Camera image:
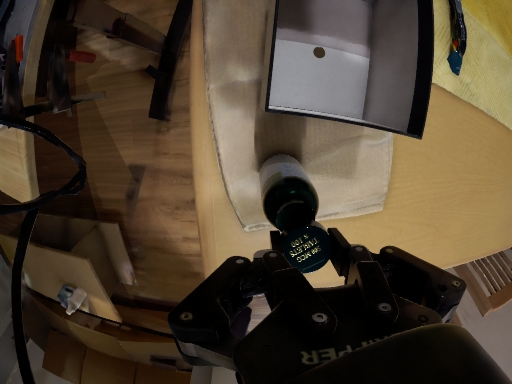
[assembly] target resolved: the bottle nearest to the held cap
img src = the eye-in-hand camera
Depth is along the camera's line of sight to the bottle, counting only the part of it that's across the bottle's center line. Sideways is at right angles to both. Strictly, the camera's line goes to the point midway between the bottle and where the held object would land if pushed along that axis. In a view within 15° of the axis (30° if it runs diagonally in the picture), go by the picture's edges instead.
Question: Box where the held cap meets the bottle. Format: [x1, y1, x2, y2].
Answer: [260, 160, 370, 270]
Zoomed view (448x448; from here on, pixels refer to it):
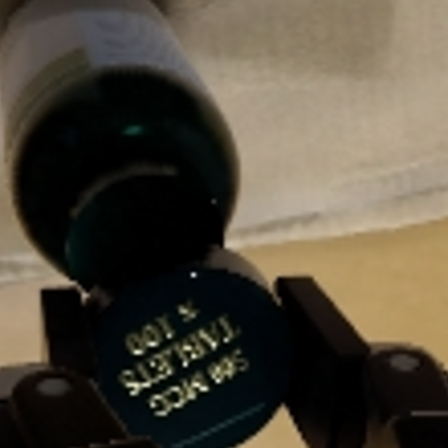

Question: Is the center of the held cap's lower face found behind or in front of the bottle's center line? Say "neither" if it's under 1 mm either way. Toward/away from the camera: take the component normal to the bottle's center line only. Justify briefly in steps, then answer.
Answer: Leading end at (178, 338), bottle at (146, 245)
Gap along the axis ≈ 9.0 mm
Pushed straight on, it lands at (170, 310)
Its miss has a component of 69.1 px away from the viewer
Scale that way ≈ 4.2 px/mm
Offset = 69.1 / 4.2 = 16.5 mm
=> behind

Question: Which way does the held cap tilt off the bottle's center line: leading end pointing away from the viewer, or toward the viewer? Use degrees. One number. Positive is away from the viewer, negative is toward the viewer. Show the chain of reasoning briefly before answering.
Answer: If it were straight, the held cap would be seen about 40° from end-on
It's seen about 28° from end-on
Its back end leans 40 - 28 = 12° toward the viewer, so its leading end points away from the viewer
=> 12
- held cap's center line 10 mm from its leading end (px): (186, 362)
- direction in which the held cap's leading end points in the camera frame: [0.05, -0.22, 0.97]
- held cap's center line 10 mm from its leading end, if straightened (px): (189, 371)
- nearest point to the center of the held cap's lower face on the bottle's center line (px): (155, 271)
